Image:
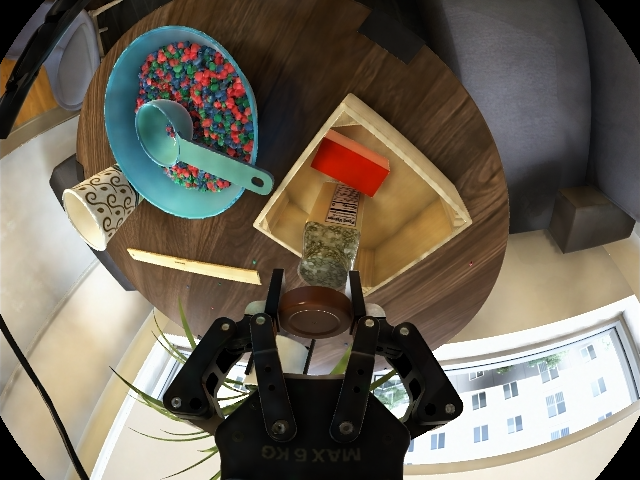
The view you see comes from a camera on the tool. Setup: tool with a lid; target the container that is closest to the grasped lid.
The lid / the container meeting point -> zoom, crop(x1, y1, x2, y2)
crop(280, 230, 400, 350)
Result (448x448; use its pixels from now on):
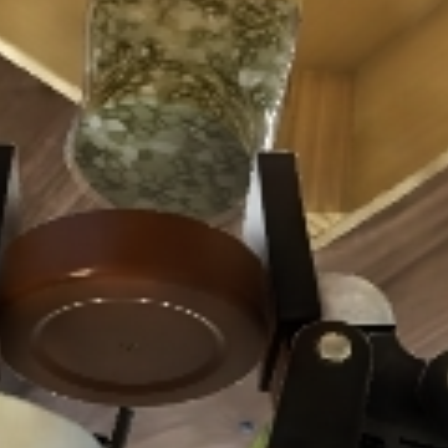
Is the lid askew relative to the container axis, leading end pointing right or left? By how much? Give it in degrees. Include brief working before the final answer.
Leading end at (131, 288)
10 mm back along its center line: (128, 340)
If it were straight, that would be at (118, 339)
The difference has a component of 10.6 px right
At about 6.34 px/mm, that's 10.6 / 6.34 = 1.7 mm
Its rear end leans asin(1.7 / 10) = 10° that way, so its leading end points left
So: Left, 10°
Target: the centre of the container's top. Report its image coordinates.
(159, 169)
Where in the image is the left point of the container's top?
(63, 144)
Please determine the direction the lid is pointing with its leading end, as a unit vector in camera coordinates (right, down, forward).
[0.03, -0.66, 0.75]
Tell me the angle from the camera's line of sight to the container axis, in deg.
49°
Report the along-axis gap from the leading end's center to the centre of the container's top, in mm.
28.6 mm
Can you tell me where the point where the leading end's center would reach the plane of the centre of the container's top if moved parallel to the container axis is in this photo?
(163, 163)
